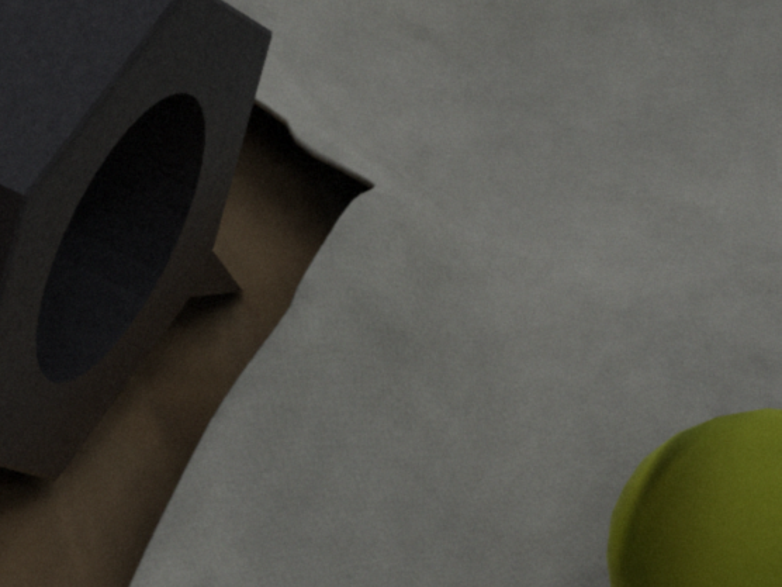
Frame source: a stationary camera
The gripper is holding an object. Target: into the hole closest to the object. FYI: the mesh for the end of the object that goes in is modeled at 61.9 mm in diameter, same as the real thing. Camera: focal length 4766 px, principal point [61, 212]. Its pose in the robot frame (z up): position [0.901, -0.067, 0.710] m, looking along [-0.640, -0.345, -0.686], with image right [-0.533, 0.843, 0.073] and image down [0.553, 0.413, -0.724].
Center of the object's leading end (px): [625, 485]
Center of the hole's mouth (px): [122, 238]
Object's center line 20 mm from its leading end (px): [717, 538]
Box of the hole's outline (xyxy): [36, 93, 204, 382]
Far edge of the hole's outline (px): [168, 261]
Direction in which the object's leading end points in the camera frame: [-0.83, -0.48, 0.27]
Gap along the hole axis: 0.112 m
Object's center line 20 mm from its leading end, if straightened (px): [719, 531]
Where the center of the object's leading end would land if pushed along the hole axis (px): [121, 239]

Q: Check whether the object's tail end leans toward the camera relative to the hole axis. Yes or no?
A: No

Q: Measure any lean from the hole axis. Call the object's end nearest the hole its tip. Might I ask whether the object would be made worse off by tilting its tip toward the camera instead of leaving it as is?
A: Yes

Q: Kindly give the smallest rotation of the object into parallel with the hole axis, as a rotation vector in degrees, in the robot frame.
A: [6, 0, 0]

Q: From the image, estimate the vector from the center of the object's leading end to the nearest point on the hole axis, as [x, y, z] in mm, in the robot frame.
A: [0.0, 0.0, 0.1]

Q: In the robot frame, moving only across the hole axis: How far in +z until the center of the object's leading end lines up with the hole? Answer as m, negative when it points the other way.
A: 0.000

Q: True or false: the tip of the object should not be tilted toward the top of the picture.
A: True
